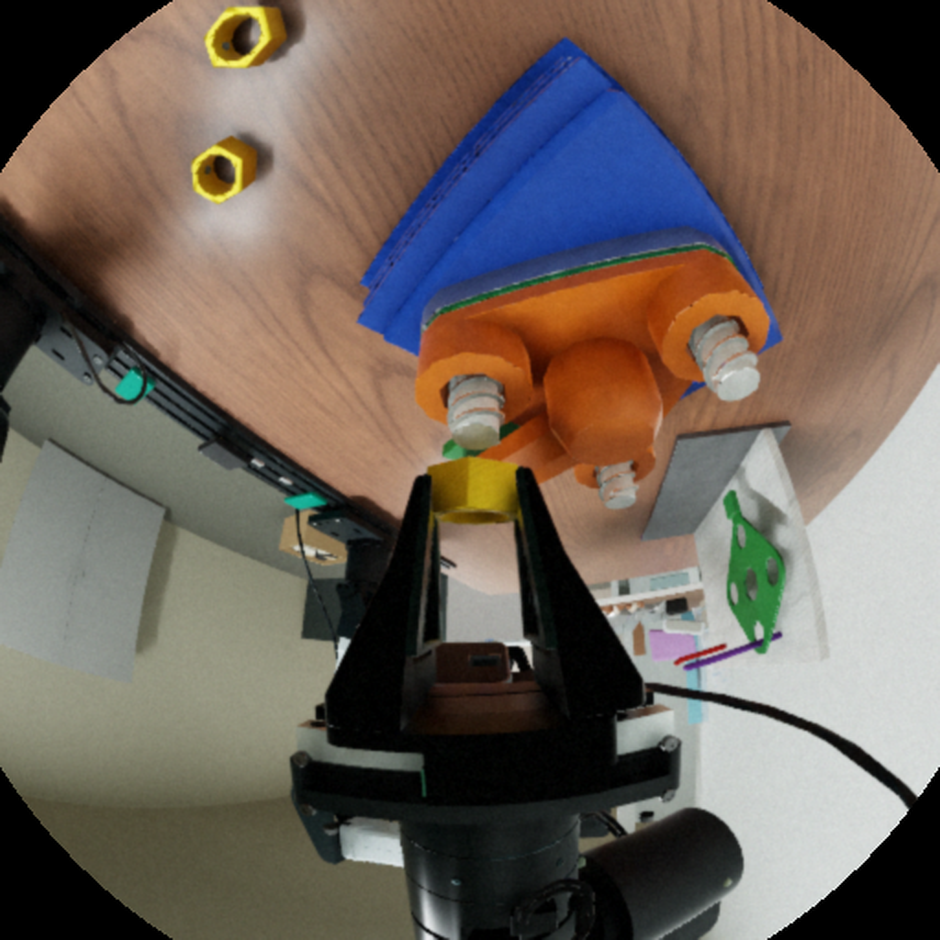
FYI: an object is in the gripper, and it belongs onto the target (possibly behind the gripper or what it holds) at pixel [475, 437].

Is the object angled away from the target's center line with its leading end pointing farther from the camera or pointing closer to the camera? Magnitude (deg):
Closer, 12 degrees
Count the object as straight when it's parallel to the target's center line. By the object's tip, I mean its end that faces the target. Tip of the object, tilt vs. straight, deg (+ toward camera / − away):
12°
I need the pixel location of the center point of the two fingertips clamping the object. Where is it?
(473, 478)
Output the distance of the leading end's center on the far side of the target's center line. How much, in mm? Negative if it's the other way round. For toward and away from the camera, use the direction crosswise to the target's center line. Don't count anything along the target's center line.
+8
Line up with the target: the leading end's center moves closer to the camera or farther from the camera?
Closer
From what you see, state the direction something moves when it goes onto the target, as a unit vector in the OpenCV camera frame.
[0.01, -0.87, 0.49]
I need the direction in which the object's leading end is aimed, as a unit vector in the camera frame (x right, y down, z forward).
[0.01, -0.95, 0.30]
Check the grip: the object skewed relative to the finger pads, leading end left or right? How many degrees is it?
Right, 3 degrees
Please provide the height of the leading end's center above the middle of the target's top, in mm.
9 mm
